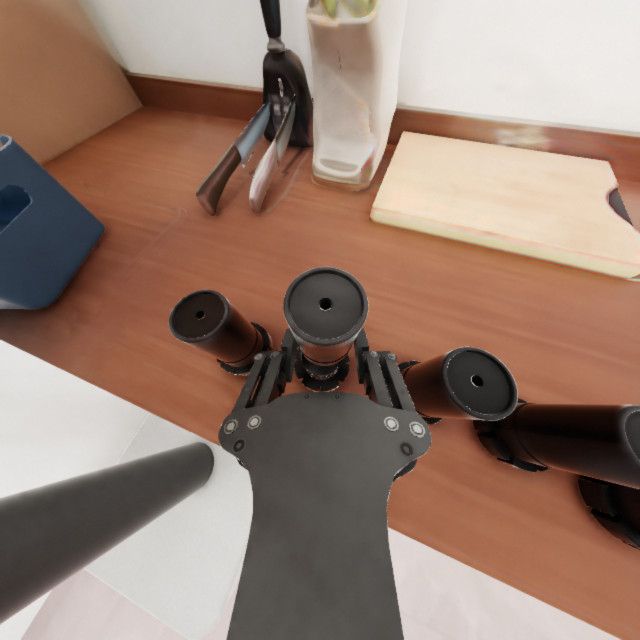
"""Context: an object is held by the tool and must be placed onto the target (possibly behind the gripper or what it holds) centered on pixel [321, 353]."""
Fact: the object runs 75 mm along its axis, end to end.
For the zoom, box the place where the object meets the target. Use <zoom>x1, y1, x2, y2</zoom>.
<zoom>230, 250, 390, 410</zoom>
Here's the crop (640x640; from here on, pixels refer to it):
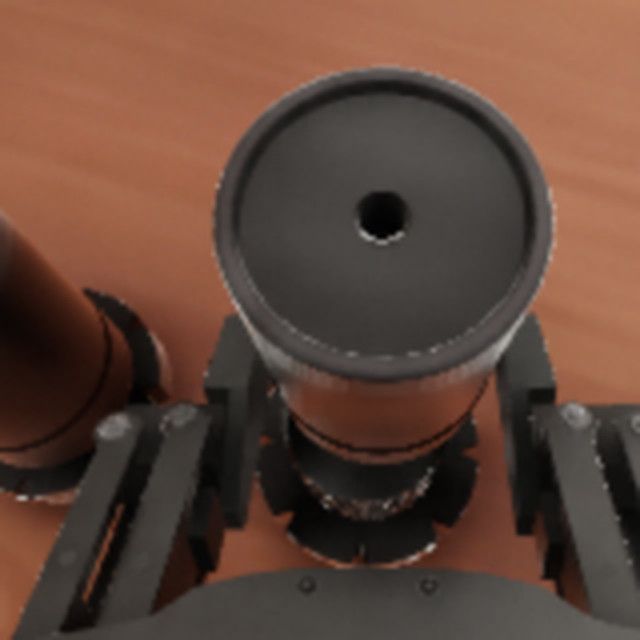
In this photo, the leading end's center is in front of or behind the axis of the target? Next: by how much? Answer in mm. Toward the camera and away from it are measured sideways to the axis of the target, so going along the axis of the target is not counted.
Behind, 10.5 mm
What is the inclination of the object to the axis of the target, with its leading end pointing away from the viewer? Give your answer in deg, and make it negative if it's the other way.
5
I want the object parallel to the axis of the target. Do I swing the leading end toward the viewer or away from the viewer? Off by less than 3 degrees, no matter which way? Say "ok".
Toward
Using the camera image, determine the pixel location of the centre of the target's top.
(367, 415)
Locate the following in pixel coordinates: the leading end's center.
(378, 358)
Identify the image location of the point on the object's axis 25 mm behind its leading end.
(379, 326)
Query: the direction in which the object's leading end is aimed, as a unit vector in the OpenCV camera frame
[0.02, 0.33, 0.94]
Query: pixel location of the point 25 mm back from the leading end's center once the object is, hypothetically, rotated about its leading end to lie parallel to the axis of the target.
(379, 314)
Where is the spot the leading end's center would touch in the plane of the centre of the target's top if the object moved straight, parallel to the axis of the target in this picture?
(378, 368)
